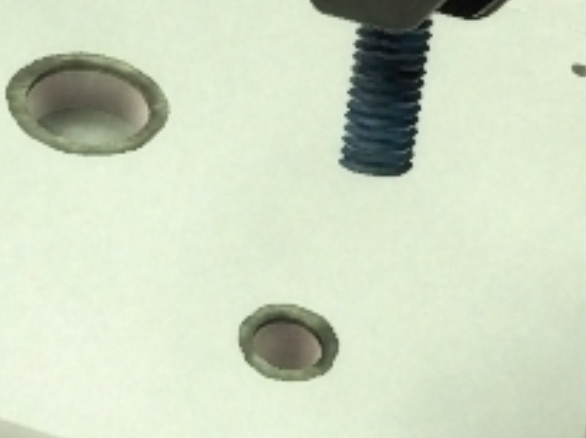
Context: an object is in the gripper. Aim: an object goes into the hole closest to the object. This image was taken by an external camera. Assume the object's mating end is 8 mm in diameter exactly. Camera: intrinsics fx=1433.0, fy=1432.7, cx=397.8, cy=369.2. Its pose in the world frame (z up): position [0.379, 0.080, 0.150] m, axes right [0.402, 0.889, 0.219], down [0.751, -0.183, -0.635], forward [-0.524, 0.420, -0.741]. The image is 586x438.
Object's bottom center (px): (375, 166)
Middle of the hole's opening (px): (287, 343)
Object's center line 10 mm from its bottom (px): (387, 75)
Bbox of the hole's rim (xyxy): [252, 316, 322, 370]
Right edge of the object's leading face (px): (412, 171)
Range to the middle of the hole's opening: 18.1 cm
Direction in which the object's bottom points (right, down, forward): [-0.14, 0.90, 0.41]
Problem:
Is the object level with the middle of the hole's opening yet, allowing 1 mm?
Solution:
No
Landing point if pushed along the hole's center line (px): (322, 356)
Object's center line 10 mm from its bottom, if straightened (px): (395, 95)
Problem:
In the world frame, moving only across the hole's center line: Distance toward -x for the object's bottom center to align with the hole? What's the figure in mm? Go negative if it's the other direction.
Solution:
3.1
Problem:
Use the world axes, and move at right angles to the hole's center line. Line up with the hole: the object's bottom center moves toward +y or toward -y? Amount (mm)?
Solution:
-y, 3.5 mm
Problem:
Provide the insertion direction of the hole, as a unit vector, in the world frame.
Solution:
[0.00, 0.00, -1.00]
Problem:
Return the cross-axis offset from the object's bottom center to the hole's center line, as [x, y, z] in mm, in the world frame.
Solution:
[-3.1, -3.5, 0.0]
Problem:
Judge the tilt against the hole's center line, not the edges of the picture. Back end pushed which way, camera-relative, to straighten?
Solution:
Toward the camera.
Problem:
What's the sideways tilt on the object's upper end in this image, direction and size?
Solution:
Left, 7°
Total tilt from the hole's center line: 25 deg
